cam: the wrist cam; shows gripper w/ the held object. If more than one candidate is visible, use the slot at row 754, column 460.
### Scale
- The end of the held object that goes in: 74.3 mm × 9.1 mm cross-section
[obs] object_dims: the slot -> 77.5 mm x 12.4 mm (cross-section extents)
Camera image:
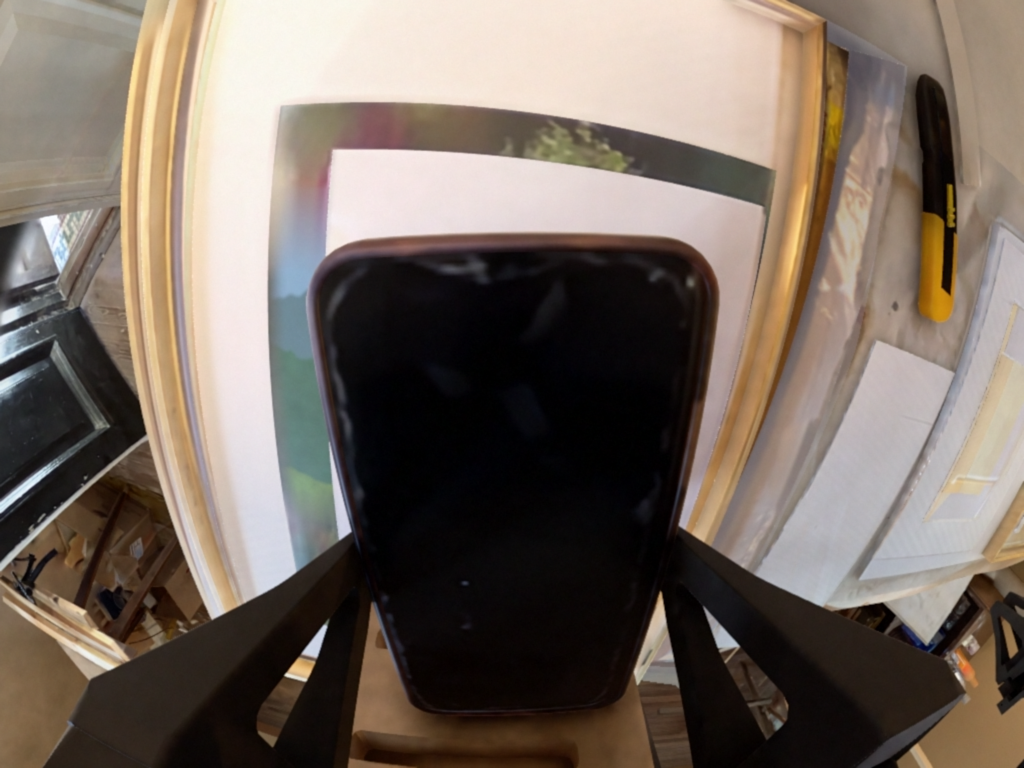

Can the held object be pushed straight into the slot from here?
No. Shift the held object 22 mm left and 16 mm towards the camera. Then guide it straight in.
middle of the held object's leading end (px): [517, 706]
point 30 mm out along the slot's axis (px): [449, 719]
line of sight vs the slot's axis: 22°
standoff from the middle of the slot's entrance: 1 mm
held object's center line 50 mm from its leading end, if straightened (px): [514, 627]
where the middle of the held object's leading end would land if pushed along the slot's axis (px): [517, 707]
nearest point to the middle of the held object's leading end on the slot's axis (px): [460, 753]
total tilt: 1°
